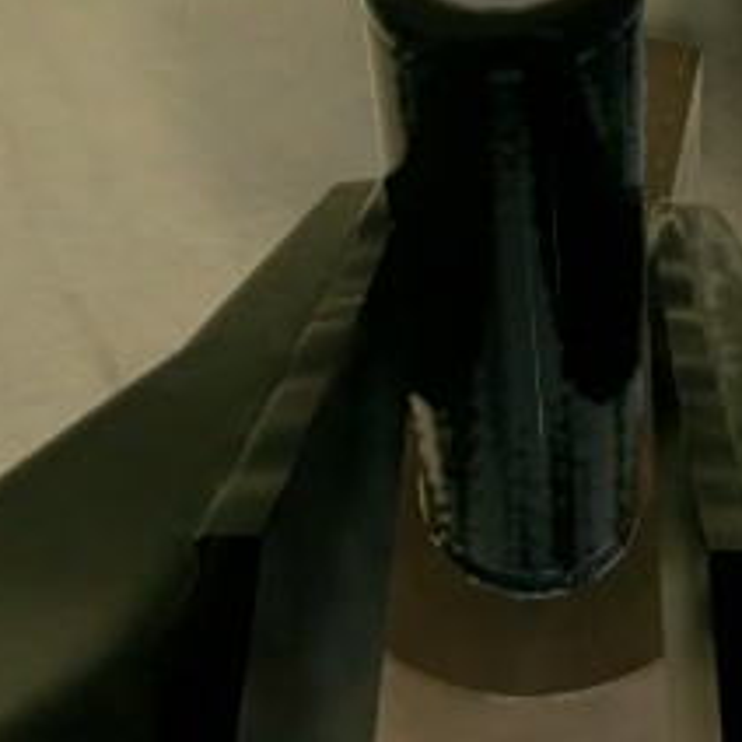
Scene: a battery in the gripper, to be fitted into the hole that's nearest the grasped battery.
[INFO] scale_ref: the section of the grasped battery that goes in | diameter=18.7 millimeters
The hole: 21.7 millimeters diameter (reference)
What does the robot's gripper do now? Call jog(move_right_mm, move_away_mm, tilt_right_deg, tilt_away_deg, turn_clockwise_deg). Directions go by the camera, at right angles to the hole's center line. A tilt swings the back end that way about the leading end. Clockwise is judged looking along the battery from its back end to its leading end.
jog(0.3, 9.0, -1, -1, 0)
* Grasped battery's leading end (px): [533, 503]
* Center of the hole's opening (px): [534, 476]
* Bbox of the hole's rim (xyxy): [419, 376, 649, 585]
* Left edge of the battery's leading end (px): [425, 513]
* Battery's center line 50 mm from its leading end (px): [512, 101]
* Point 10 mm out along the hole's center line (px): [529, 415]
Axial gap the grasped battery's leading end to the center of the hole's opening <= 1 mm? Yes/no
No
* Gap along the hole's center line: 10 mm
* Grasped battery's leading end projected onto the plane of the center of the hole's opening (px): [539, 565]
